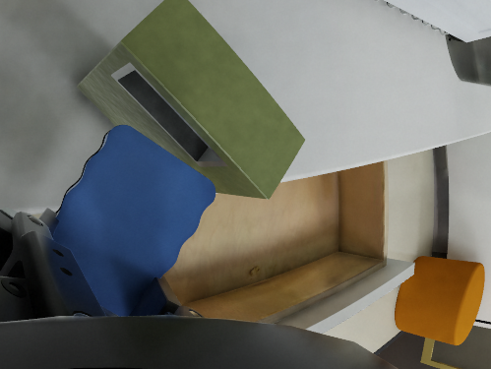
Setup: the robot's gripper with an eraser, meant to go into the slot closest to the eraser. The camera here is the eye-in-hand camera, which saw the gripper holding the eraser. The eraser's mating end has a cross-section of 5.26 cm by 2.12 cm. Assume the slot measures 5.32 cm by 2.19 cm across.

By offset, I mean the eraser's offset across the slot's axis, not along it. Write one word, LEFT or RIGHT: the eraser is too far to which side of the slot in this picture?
RIGHT
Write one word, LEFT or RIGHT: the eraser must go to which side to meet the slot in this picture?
LEFT
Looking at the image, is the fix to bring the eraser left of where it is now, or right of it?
The fix is to bring it left.
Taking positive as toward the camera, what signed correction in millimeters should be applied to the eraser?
+5 mm
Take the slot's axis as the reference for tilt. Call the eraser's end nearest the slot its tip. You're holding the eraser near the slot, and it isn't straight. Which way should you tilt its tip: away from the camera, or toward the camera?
away
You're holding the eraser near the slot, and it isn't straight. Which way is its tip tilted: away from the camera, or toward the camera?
toward
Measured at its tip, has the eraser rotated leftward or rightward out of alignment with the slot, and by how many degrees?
Leftward, 7°
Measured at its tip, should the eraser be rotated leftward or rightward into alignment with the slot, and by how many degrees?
Rightward, 7°
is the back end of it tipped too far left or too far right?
right
